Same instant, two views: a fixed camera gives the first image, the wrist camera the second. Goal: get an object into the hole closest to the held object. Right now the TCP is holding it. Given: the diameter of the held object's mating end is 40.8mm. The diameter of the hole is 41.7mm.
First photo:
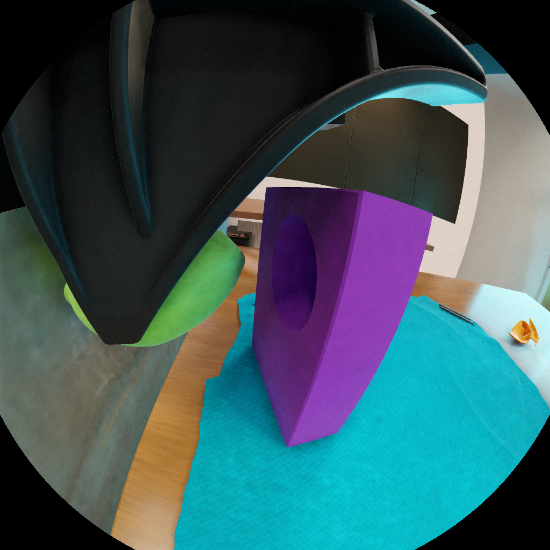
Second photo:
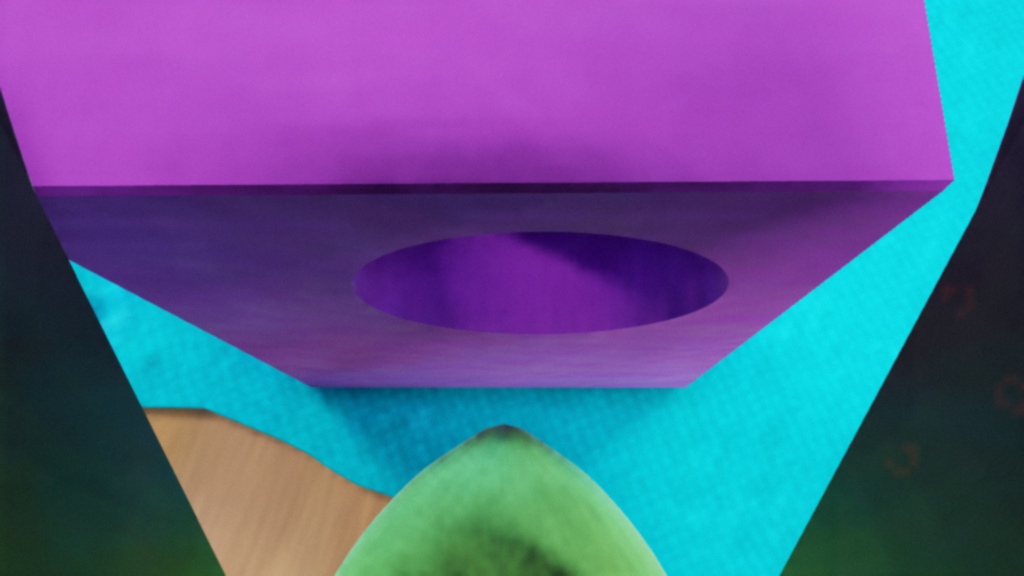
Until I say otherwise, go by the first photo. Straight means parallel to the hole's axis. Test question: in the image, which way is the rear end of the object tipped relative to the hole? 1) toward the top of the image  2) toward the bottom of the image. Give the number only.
2
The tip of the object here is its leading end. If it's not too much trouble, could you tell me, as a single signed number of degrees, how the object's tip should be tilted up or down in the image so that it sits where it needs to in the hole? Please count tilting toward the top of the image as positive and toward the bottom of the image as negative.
-10°
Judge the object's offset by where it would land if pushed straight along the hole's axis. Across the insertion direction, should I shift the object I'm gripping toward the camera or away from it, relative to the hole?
I should shift it toward the camera.
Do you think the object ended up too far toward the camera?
No
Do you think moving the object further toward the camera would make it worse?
No
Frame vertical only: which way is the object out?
Toward the top
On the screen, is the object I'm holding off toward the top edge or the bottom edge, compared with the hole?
top
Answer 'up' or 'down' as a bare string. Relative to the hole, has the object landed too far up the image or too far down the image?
up
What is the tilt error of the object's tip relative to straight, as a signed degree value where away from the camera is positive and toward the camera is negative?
-4°
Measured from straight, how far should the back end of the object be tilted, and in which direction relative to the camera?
4°, toward the camera
